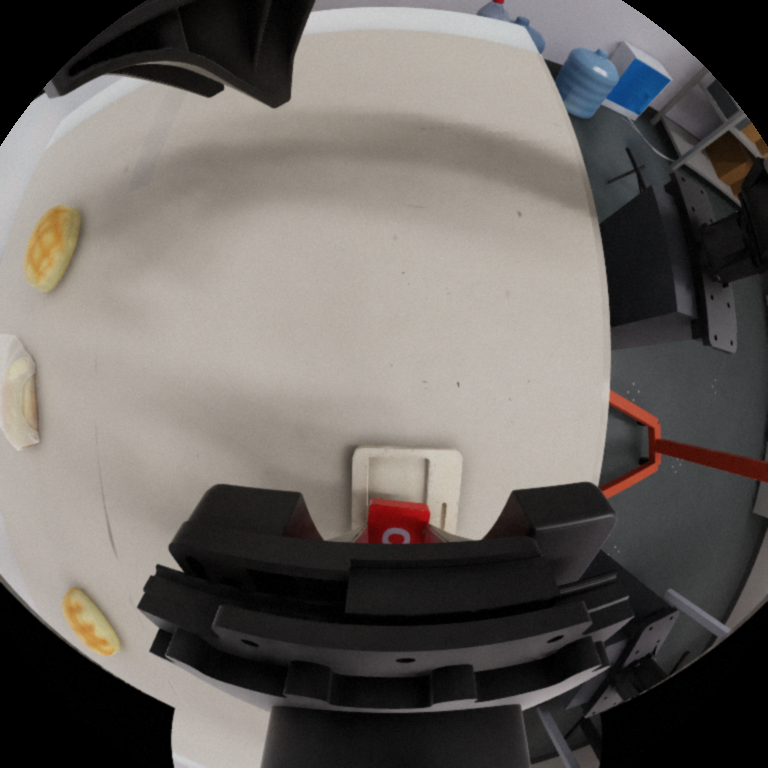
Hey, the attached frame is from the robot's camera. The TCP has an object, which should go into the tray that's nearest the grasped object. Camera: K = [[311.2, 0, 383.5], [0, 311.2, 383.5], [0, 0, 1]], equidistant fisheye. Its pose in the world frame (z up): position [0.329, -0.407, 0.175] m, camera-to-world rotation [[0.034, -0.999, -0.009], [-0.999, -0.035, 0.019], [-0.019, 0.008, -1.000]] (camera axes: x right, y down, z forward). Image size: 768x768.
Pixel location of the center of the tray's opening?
(396, 514)

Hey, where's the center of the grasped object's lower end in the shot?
(396, 526)

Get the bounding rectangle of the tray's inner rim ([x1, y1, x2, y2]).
[365, 456, 430, 564]

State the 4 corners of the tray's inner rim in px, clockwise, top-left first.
(367, 456), (430, 458), (421, 564), (365, 562)

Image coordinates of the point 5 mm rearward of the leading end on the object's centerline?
(396, 530)

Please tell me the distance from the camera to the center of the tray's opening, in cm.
18.4 cm

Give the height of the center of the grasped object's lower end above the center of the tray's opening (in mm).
10.2 mm

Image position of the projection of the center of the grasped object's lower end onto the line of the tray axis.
(396, 522)

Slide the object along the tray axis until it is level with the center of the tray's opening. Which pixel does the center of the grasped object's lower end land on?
(395, 519)

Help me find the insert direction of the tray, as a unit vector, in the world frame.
[0.00, 0.00, -1.00]

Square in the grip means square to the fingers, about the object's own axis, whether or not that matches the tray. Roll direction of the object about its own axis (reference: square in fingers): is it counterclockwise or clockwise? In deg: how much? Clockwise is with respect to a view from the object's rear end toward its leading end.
Clockwise, 7°

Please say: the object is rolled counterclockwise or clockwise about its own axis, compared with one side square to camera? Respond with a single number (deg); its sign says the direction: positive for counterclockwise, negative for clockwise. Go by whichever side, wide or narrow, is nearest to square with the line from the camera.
-9

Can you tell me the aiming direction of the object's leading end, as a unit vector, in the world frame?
[0.00, -0.01, -1.00]

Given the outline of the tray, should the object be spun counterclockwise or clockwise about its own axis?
Counterclockwise

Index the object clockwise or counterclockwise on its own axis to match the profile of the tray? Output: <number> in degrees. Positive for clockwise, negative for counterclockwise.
-5

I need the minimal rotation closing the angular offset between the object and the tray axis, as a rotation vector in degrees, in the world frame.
[0, 0, 0]

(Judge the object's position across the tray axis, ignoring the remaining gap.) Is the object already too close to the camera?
No

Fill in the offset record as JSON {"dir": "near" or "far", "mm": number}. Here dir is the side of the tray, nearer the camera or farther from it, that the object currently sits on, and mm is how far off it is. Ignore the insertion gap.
{"dir": "far", "mm": 2.7}

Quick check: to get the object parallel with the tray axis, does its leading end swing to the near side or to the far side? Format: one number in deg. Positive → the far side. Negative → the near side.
0
